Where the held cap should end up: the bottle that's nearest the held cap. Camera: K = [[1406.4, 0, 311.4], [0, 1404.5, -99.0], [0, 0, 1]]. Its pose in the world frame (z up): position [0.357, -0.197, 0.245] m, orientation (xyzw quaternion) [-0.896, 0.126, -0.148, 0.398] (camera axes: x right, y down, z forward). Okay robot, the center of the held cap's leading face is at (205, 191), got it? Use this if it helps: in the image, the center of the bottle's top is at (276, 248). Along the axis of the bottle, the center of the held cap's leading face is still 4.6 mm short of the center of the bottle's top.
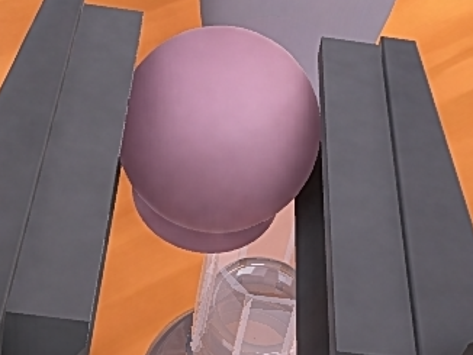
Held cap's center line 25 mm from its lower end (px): (232, 63)
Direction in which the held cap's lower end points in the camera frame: [-0.17, 0.74, 0.65]
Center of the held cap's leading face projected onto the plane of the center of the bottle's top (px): (201, 213)
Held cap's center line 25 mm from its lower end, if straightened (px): (230, 61)
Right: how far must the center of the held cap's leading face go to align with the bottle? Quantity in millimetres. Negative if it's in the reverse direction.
11
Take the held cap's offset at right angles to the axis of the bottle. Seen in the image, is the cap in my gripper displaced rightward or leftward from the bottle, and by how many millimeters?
Leftward, 11 mm
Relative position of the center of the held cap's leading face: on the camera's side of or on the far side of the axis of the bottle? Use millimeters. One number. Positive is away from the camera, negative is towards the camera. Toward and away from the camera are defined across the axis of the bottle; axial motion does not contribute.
3
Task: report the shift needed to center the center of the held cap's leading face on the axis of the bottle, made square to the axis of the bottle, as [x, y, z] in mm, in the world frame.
[7.9, -7.6, 0.0]
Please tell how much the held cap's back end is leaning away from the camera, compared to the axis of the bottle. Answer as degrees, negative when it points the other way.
-0.5
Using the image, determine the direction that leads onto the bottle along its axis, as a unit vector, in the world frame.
[0.00, 0.00, -1.00]
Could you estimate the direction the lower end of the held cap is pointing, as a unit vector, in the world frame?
[0.00, 0.01, -1.00]
